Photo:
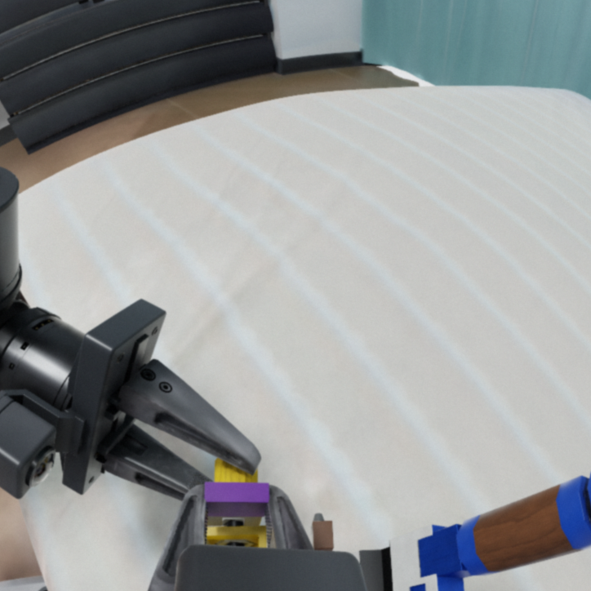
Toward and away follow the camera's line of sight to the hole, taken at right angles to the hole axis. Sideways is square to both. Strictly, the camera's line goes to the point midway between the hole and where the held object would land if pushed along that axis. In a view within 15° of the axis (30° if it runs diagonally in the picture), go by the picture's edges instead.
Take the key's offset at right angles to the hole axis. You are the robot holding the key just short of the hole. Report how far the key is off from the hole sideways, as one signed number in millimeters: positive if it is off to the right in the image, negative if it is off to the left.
+3.8 mm

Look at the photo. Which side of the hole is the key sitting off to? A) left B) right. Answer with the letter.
B

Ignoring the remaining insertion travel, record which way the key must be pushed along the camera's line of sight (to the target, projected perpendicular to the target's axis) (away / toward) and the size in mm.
Toward, 5.6 mm

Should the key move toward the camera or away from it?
toward

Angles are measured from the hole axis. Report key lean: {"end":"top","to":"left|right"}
{"end":"top","to":"right"}

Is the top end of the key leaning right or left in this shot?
Right.
